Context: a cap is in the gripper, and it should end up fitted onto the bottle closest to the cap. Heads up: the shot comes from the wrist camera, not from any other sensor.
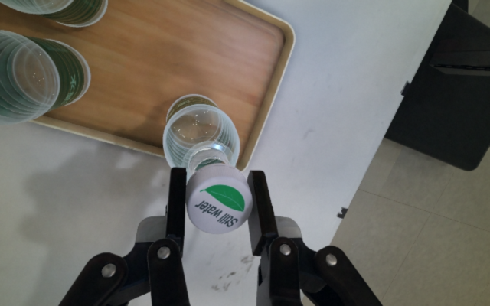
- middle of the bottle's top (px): [212, 176]
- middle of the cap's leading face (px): [217, 191]
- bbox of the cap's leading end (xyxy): [185, 163, 247, 218]
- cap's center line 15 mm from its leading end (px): [220, 206]
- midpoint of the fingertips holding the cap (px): [217, 179]
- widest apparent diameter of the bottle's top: 43 px
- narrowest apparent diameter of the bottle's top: 39 px
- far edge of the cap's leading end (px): [225, 217]
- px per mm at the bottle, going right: 1.7
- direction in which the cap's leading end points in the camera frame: [-0.20, -0.35, 0.91]
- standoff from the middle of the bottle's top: 0.0218 m
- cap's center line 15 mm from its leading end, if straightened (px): [221, 205]
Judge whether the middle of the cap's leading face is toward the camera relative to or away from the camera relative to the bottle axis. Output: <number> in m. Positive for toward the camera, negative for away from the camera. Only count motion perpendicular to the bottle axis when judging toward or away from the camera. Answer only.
0.0000
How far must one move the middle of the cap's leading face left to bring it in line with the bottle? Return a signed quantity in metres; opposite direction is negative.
-0.0001
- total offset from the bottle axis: 0.0001 m
